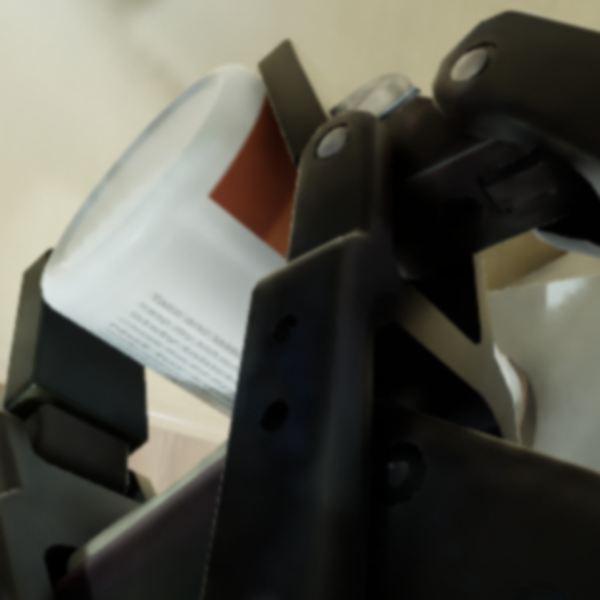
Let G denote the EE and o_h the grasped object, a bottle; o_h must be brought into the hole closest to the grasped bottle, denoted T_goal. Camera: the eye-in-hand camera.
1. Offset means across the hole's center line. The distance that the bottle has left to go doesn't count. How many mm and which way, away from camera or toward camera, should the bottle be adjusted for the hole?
3.0 mm away from the camera.
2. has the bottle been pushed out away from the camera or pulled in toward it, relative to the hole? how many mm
pulled in toward the camera, 3.0 mm
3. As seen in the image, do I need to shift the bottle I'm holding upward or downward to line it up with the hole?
downward
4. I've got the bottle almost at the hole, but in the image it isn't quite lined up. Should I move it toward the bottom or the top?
bottom
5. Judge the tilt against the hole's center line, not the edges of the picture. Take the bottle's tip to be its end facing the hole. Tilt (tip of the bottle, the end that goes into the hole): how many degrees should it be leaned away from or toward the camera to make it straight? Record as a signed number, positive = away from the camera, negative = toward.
-2.9°
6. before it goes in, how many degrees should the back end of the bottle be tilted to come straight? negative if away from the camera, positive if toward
-2.9°
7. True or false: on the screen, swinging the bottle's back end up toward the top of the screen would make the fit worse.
True
